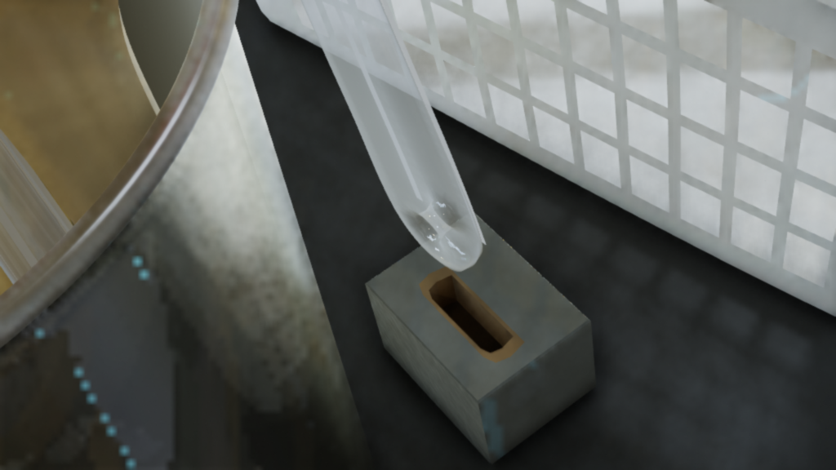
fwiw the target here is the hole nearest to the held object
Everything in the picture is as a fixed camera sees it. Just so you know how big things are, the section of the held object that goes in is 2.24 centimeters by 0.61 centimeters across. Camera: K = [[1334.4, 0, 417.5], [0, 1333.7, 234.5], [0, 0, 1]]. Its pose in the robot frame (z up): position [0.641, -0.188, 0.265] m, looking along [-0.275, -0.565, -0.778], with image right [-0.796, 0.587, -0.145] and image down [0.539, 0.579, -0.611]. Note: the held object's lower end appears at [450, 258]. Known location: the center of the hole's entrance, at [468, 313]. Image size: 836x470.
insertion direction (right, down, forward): [0.15, 0.61, 0.78]
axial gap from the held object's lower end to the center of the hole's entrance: 22 mm
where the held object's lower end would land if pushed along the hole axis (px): [463, 319]
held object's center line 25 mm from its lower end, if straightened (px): [433, 179]
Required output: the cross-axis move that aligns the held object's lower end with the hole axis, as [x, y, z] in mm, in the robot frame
[-1.8, -0.5, 0.0]
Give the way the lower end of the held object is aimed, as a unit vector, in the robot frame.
[-0.09, 0.08, -0.99]
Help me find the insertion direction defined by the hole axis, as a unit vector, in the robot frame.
[0.00, 0.00, -1.00]
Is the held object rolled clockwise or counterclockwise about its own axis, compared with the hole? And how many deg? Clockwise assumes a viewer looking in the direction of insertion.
6° counterclockwise
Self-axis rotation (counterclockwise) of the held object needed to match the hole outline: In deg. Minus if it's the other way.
-6
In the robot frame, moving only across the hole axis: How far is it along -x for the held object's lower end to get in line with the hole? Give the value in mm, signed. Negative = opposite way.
2
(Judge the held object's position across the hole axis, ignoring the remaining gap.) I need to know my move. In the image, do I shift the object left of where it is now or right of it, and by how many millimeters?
Right of it, 1 mm
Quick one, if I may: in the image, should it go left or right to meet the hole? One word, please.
right
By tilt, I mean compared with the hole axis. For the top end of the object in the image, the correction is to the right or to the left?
right
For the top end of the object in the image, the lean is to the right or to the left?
left
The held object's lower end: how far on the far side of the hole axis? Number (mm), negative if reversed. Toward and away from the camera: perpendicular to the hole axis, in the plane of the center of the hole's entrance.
-1
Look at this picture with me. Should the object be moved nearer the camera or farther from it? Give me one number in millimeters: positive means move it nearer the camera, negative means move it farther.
-1 mm
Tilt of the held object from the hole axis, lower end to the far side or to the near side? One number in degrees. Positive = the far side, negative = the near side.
-2
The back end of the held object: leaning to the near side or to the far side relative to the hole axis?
far side
